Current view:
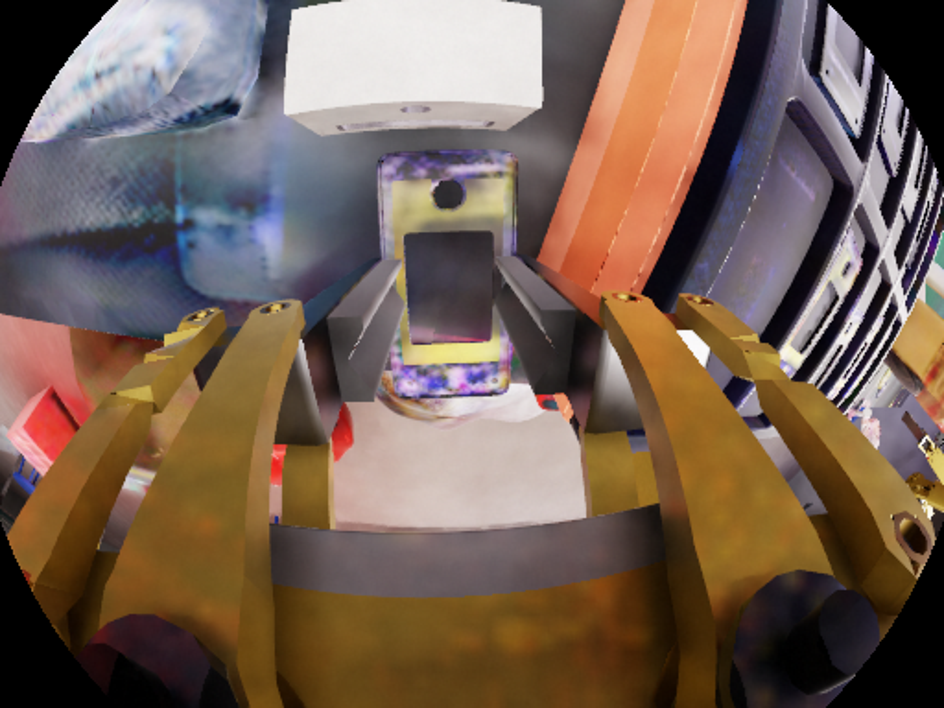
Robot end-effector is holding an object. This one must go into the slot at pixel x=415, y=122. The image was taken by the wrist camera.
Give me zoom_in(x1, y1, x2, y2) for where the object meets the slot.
zoom_in(160, 0, 650, 490)
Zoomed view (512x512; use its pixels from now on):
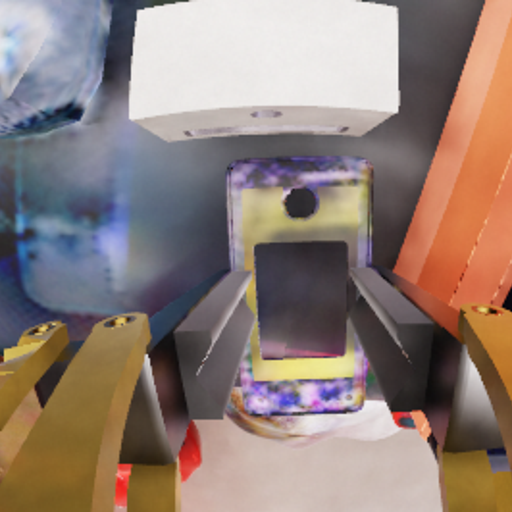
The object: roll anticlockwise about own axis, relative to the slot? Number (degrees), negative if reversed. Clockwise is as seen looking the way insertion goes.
+5
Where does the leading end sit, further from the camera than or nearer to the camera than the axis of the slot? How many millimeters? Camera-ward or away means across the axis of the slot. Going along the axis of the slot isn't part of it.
Hard to tell from this view: somewhere between 14.0 mm nearer and 0.0 mm. I'd look again from closer, or from another side.
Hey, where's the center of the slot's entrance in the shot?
(266, 128)
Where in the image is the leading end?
(299, 157)
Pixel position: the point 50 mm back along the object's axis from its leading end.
(302, 290)
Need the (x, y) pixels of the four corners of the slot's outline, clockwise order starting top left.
(188, 131), (344, 127), (339, 131), (193, 135)
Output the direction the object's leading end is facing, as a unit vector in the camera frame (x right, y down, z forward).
[0.00, -0.90, -0.44]
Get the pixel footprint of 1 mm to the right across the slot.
2.8
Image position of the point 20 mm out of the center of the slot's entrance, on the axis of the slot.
(266, 180)
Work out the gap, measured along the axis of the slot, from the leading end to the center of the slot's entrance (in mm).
11.8 mm
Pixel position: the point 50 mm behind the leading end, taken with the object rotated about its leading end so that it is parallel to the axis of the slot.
(300, 291)
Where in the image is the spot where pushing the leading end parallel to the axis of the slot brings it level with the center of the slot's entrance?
(299, 126)
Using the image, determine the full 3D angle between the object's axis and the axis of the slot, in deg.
1°
